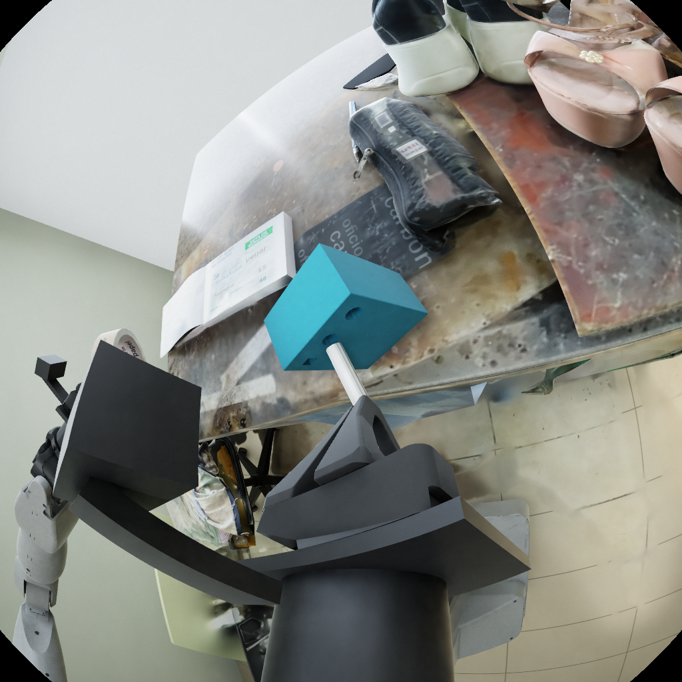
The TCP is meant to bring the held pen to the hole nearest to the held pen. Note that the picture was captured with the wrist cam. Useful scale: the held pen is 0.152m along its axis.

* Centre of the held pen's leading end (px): [333, 347]
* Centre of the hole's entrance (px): [330, 339]
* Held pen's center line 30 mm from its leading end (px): [356, 391]
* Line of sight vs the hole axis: 62°
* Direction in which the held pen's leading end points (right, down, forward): [-0.43, -0.82, 0.38]
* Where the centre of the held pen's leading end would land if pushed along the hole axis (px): [330, 340]
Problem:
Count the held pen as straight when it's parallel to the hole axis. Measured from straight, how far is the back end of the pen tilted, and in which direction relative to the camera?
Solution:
5°, away from the camera
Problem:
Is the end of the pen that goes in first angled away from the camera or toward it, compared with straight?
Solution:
toward
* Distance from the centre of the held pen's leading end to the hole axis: 1.9 mm
